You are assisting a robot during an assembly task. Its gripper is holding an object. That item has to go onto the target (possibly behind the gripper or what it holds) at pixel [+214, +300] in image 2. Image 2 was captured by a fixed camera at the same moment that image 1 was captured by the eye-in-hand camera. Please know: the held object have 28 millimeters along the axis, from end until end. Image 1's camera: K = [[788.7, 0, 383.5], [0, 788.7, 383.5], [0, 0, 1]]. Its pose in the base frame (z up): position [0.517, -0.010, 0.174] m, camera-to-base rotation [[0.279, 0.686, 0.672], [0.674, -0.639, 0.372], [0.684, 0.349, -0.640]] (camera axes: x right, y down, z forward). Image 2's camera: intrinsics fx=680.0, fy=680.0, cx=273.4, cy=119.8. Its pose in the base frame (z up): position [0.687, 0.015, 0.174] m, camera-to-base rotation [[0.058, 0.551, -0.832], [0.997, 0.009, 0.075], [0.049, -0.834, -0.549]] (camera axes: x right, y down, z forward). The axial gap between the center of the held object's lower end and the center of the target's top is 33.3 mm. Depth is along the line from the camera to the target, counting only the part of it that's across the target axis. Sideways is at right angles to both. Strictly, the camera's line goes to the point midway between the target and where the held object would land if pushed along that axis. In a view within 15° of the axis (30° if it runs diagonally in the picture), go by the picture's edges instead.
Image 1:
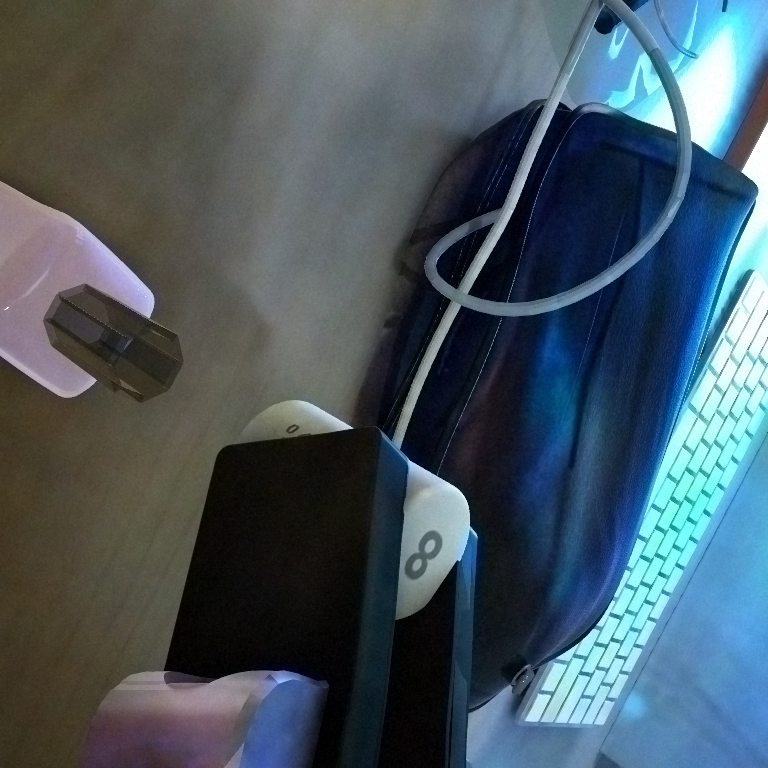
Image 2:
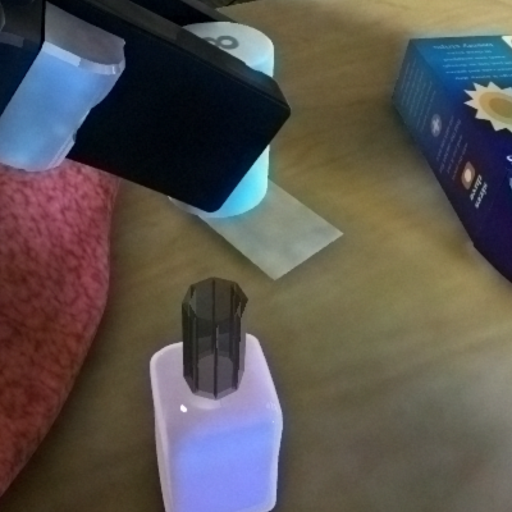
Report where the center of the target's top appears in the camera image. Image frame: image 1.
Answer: [146, 363]
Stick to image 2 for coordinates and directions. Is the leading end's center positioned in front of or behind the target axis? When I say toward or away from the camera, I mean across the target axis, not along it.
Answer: In front
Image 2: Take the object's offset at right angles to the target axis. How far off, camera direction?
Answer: 3.3 mm too close to the camera.
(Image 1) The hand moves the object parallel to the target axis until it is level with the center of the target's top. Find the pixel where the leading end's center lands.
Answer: [157, 377]
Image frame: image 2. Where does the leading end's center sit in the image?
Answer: [216, 184]
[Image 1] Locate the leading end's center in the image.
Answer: [279, 460]
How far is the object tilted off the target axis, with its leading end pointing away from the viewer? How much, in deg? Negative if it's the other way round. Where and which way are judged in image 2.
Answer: -1
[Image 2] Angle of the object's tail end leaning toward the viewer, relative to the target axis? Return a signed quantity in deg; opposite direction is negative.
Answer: -1
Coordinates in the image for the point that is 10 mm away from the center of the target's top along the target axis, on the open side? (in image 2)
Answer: [215, 266]
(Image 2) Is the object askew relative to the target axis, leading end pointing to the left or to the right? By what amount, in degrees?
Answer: Left, 1 degree
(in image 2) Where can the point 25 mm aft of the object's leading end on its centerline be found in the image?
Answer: [218, 57]
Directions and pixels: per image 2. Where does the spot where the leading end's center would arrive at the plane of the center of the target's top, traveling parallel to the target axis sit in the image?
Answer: [215, 313]
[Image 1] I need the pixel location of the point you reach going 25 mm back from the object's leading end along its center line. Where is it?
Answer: [408, 545]
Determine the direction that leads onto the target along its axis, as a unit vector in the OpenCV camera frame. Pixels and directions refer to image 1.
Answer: [-0.68, -0.35, 0.64]
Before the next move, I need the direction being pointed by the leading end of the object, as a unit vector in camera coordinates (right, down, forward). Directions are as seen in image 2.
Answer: [-0.06, 0.84, 0.54]
